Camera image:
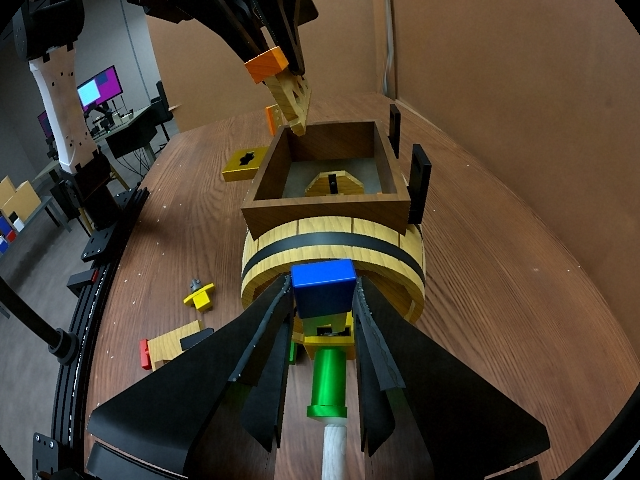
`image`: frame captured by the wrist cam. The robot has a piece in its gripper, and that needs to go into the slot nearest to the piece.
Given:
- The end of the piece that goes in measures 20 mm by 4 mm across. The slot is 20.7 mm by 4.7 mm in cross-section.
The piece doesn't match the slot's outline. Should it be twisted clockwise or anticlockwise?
clockwise

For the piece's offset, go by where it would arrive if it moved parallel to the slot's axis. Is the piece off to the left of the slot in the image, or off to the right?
It's off to the left.

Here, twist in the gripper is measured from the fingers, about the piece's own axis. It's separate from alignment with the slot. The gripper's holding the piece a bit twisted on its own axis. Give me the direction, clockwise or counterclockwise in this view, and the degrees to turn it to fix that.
Clockwise, 11°

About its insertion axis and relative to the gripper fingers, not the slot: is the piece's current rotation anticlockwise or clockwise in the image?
anticlockwise

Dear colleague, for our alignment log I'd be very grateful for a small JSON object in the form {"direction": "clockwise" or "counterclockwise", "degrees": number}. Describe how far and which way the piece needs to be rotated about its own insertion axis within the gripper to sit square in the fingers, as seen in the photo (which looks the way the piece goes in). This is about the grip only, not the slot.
{"direction": "clockwise", "degrees": 11}

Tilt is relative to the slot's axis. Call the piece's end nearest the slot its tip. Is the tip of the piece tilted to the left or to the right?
The tip is tilted to the left.

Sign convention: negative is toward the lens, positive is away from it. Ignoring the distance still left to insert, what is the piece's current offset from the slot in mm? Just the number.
-3.0

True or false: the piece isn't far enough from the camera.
True
